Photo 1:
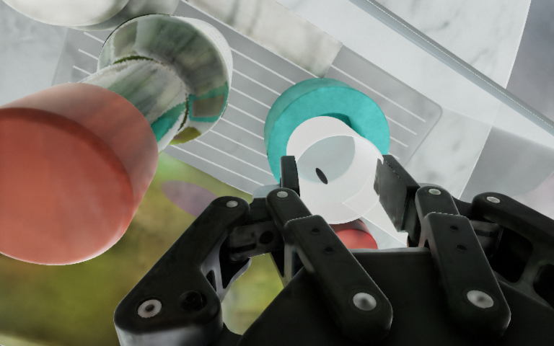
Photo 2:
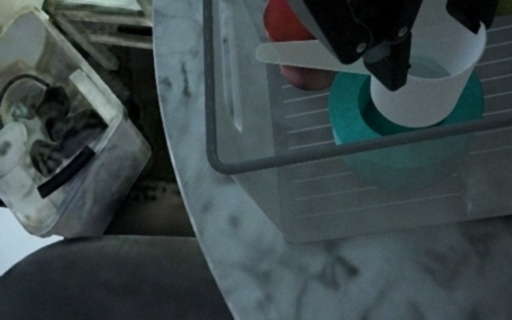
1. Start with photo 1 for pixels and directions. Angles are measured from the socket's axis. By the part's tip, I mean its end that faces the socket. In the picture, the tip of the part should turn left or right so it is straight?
left
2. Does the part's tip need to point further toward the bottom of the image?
No
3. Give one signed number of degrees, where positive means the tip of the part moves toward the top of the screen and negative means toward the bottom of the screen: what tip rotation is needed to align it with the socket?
4
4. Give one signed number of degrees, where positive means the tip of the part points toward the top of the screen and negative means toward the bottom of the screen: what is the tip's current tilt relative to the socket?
-4
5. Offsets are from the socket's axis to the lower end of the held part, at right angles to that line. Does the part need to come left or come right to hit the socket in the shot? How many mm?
Right, 6 mm
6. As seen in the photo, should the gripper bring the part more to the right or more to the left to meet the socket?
It should bring it more to the right.
